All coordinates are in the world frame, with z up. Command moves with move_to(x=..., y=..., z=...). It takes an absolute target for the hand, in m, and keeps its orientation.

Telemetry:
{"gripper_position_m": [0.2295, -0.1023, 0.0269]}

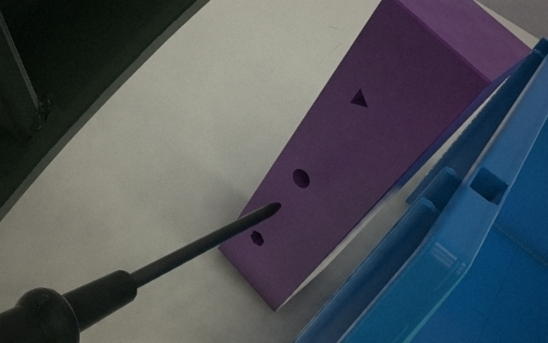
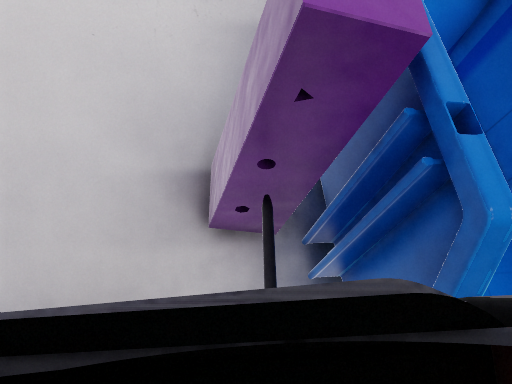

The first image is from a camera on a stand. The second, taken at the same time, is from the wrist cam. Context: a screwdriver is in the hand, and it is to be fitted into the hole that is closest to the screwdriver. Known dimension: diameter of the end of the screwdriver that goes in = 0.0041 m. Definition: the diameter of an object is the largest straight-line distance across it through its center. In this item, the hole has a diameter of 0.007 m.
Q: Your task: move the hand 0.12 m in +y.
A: move_to(x=0.2295, y=0.0177, z=0.0269)
